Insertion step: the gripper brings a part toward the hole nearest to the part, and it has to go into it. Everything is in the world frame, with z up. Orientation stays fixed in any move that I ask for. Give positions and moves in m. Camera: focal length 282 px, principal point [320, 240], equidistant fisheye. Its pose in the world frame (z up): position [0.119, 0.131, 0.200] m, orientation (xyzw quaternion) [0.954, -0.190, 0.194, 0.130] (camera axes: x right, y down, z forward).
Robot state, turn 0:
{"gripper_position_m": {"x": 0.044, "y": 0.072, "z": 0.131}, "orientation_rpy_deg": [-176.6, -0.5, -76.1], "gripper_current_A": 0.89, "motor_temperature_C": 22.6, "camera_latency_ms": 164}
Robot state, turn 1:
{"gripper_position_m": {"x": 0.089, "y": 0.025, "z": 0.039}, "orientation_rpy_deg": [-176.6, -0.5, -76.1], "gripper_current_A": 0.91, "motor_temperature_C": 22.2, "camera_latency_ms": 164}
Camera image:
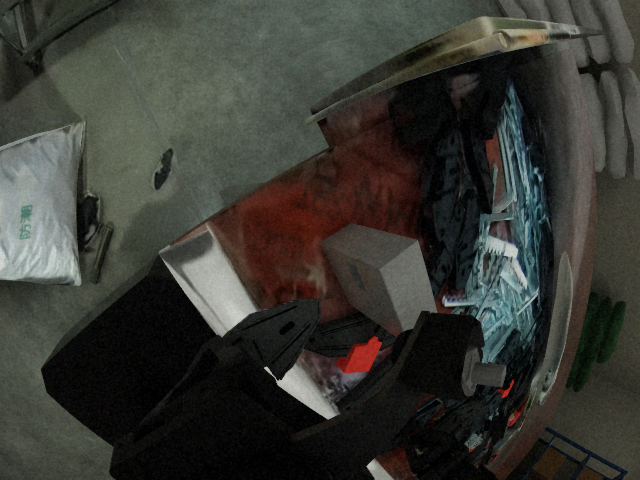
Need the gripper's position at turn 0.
{"x": 0.044, "y": 0.072, "z": 0.131}
